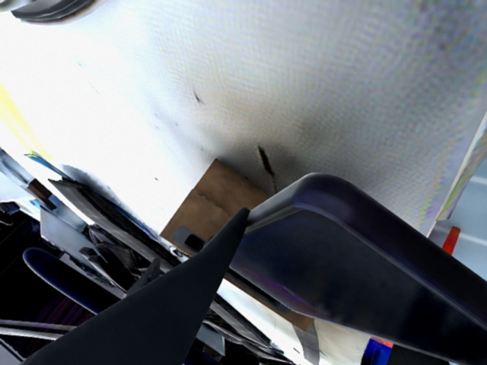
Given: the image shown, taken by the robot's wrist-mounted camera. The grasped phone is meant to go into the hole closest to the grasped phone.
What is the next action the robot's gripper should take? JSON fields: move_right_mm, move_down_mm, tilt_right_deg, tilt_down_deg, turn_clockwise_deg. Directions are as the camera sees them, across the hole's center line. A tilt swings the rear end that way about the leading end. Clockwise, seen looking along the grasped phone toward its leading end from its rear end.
{"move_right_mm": -10.9, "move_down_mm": -2.6, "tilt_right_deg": -6, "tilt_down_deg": 11, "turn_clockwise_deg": -1}
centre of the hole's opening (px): [234, 270]
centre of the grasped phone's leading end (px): [251, 274]
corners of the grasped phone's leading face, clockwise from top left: [212, 240], [295, 298], [289, 309], [205, 251]
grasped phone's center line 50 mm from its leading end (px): [277, 276]
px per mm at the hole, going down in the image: 1.5
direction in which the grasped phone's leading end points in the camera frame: [-0.25, 0.26, 0.93]
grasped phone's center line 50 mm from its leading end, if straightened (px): [269, 296]
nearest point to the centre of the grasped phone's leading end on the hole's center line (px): [235, 271]
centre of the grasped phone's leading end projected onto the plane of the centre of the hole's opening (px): [250, 274]
